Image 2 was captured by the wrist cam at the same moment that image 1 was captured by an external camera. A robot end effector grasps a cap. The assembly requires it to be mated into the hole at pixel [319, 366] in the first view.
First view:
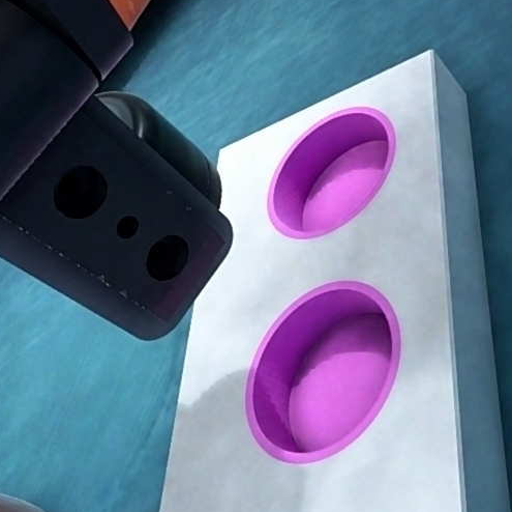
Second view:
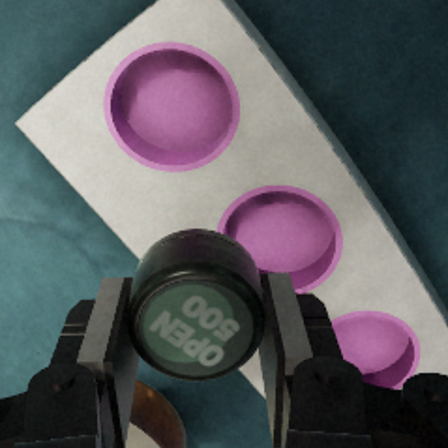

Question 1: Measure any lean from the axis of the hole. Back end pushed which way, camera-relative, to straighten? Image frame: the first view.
Away from the camera.
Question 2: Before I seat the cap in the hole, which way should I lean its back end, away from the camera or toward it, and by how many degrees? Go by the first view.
Away from the camera, by 7 degrees.
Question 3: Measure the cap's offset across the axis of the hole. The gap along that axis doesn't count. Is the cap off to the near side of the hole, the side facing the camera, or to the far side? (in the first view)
far
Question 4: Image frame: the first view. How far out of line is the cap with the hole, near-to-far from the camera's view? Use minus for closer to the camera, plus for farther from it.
+18.7 mm
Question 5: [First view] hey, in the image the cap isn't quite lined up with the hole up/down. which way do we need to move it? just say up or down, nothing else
down
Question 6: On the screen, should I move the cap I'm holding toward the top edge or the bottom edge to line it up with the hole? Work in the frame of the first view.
bottom
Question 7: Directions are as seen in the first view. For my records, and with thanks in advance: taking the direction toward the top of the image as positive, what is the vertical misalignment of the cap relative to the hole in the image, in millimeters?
+6.0 mm
